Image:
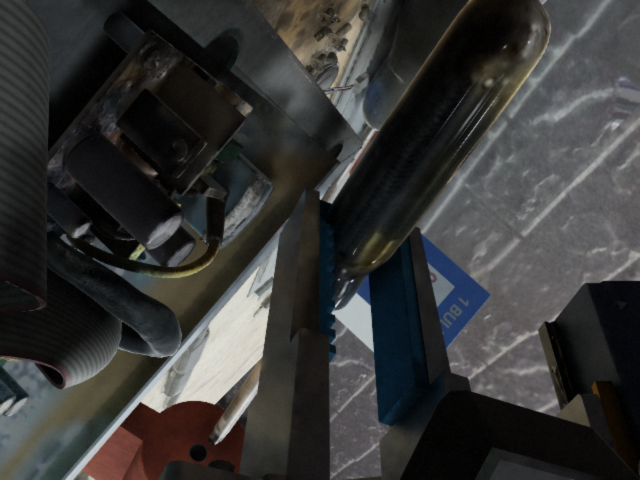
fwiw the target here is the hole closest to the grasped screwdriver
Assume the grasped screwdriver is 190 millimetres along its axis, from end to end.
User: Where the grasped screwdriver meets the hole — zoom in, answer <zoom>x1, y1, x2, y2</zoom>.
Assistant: <zoom>150, 380, 250, 480</zoom>
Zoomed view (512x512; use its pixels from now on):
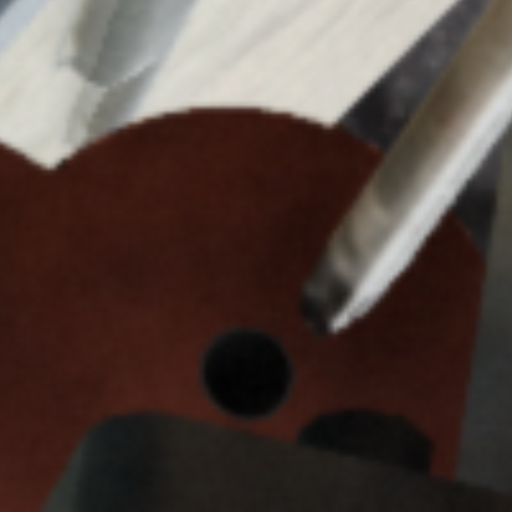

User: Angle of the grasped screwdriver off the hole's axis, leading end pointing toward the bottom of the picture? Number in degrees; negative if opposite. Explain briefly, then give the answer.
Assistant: Leading end at (315, 326)
30 mm back along its center line: (452, 133)
If it were straight, that would be at (437, 157)
The difference has a component of 26.8 px toward the top of the picture
At about 14.5 px/mm, that's 26.8 / 14.5 = 1.8 mm
Its tail end leans asin(1.8 / 30) = 3° that way, so its leading end points toward the bottom of the picture
=> +3

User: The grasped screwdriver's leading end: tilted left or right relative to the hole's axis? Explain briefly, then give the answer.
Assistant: Leading end at (315, 326)
30 mm back along its center line: (452, 133)
If it were straight, that would be at (437, 157)
The difference has a component of 13.2 px right
At about 15.09 px/mm, that's 13.2 / 15.09 = 0.9 mm
Its tail end leans asin(0.9 / 30) = 2° that way, so its leading end points left
=> Left

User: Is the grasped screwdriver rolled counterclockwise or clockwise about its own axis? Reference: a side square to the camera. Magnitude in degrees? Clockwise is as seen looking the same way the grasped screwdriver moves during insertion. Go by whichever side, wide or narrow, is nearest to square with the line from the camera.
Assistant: Clockwise, 22°

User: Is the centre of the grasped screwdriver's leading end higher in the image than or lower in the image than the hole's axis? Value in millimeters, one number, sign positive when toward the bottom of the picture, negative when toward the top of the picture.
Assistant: -2.9

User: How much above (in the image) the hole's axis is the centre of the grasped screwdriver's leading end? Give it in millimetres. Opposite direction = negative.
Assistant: +2.9

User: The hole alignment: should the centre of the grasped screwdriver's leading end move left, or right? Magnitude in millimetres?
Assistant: Left, 3.9 mm
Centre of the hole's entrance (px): (247, 373)
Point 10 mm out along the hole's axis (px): (283, 322)
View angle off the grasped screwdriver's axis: 29°
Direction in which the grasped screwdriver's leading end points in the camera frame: [-0.40, 0.61, 0.68]
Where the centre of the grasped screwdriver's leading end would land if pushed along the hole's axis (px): (304, 341)
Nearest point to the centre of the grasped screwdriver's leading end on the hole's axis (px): (257, 358)
